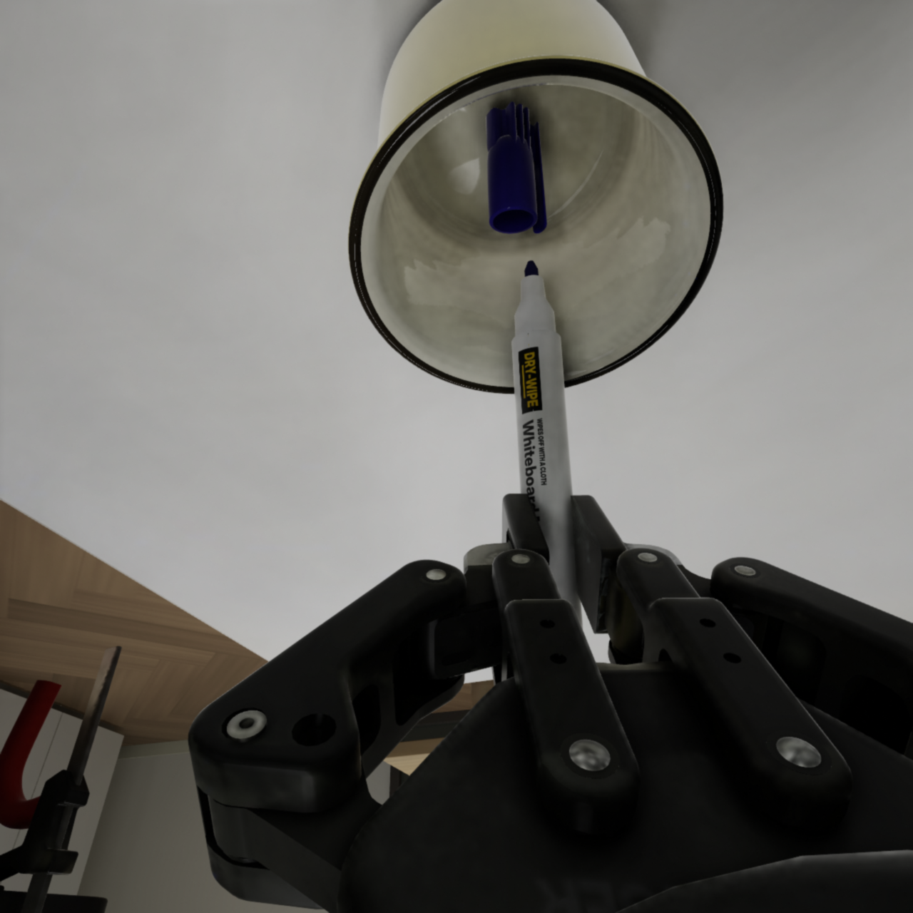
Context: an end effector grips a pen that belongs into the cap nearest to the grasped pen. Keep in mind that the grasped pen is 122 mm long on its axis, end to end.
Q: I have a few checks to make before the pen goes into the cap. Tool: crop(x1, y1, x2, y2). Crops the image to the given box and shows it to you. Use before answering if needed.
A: crop(430, 200, 610, 380)
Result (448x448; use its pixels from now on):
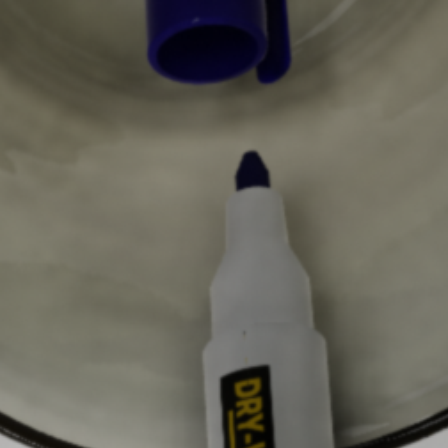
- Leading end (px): (250, 151)
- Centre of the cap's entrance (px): (207, 53)
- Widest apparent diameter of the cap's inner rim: 102 px
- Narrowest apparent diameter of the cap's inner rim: 55 px
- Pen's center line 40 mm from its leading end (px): (269, 435)
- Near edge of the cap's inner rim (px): (205, 24)
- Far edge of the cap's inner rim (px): (209, 79)
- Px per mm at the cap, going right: 7.8
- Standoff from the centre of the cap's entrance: 13.1 mm
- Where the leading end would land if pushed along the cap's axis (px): (245, 58)
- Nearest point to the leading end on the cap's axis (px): (212, 147)
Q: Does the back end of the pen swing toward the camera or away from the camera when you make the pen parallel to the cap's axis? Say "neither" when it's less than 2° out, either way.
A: Away
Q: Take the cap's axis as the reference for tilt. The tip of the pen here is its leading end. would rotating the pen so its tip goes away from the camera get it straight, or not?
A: no
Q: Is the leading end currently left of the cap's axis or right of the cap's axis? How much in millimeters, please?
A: Right, 4.9 mm
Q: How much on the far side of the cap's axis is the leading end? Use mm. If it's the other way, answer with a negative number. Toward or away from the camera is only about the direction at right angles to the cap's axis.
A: 2.3
